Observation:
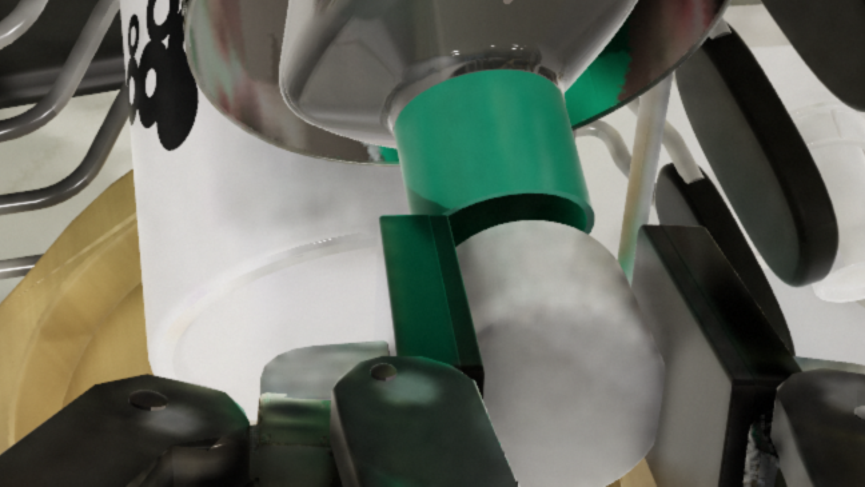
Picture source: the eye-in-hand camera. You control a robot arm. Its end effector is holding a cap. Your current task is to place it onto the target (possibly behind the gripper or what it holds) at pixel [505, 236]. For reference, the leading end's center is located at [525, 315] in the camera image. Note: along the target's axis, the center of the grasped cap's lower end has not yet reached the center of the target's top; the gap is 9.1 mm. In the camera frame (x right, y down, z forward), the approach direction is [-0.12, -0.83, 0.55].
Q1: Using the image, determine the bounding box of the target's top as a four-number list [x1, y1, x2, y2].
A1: [415, 189, 594, 278]

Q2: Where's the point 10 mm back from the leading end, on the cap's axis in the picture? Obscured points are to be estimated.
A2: [540, 363]

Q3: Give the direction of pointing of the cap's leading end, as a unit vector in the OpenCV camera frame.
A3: [-0.02, -0.38, 0.93]

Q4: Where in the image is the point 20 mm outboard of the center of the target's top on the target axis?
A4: [542, 403]

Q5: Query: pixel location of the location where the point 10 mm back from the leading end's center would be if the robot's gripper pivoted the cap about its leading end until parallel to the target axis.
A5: [543, 400]

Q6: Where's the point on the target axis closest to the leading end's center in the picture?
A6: [521, 309]

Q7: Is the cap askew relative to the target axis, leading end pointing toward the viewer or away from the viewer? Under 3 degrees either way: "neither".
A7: away

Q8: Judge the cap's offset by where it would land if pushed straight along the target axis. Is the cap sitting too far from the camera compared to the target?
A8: Yes

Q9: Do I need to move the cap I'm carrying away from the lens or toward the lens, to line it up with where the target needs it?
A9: I need to move it toward the lens.
